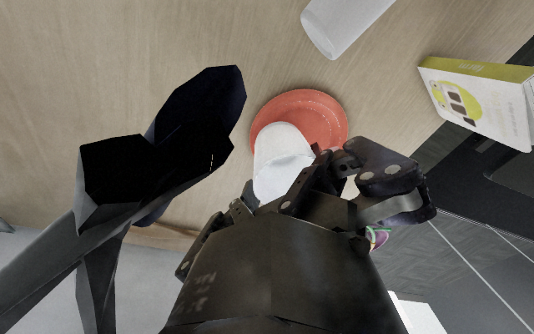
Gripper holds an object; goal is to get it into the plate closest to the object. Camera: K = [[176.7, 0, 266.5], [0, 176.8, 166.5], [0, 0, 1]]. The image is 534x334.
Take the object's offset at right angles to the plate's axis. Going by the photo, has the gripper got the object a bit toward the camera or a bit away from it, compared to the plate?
A bit toward the camera, 11.0 mm.
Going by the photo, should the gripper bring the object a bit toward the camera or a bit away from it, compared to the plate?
A bit away from the camera, 11.0 mm.
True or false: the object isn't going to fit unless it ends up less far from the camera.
False
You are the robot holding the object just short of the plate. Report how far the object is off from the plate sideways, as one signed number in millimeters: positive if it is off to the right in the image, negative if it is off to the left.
-27.1 mm
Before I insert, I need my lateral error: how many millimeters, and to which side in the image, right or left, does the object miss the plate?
27.1 mm, left
